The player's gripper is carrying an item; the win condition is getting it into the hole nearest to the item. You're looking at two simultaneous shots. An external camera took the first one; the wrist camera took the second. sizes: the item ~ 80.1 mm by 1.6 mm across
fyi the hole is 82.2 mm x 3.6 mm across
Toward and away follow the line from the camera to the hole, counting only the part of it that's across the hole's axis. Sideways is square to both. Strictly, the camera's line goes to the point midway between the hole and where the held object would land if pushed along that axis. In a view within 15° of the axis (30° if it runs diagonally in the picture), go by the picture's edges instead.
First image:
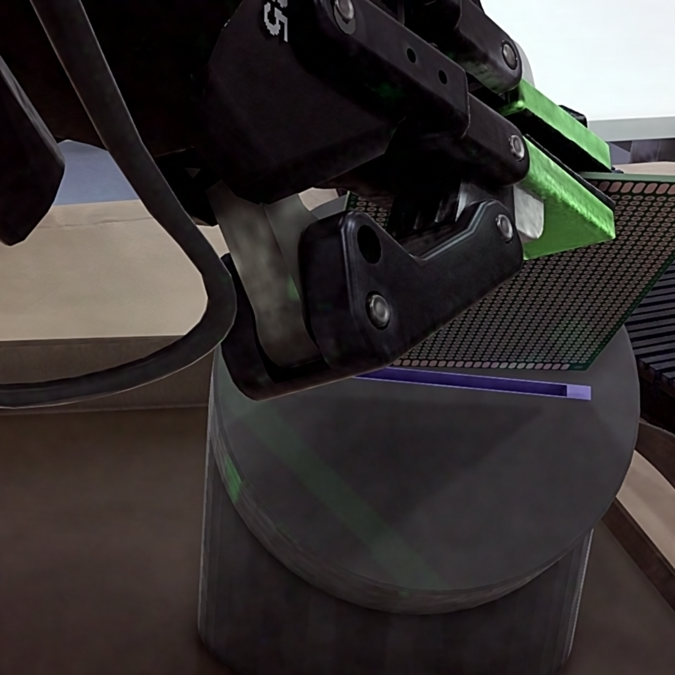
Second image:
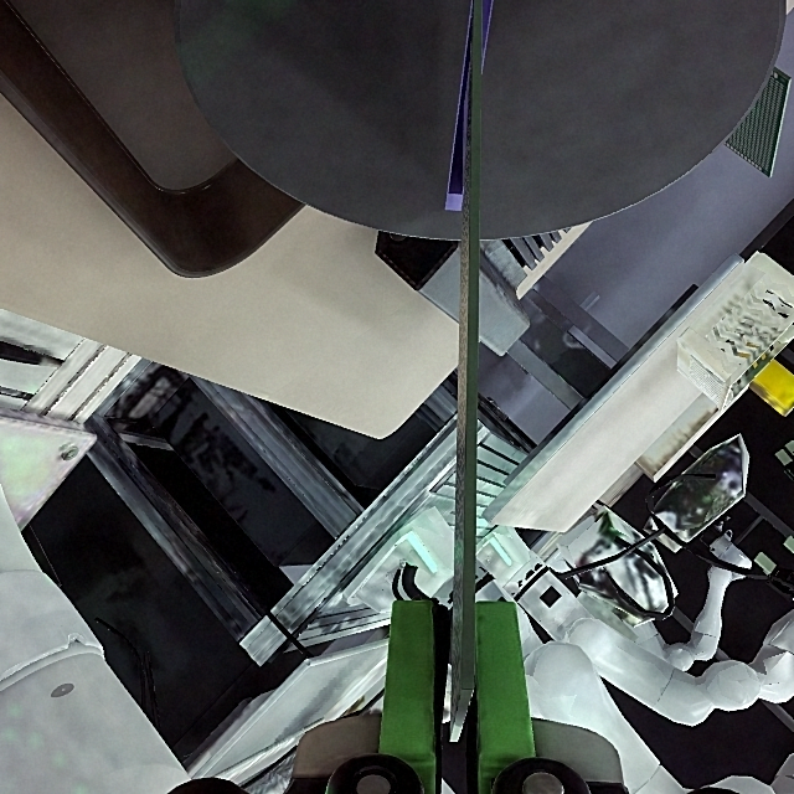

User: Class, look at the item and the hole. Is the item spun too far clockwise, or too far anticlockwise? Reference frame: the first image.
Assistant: anticlockwise
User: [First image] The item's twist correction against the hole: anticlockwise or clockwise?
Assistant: The twist correction is clockwise.
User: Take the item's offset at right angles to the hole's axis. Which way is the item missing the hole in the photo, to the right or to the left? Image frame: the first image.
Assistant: It's missing it to the right.
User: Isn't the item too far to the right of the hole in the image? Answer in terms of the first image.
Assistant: Yes
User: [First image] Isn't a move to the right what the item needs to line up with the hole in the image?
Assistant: No
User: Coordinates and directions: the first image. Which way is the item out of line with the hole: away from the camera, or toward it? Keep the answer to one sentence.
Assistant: It is out of line away from the camera.
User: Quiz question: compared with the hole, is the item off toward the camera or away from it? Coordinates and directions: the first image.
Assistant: Away from it
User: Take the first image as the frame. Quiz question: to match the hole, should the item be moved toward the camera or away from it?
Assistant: Toward it
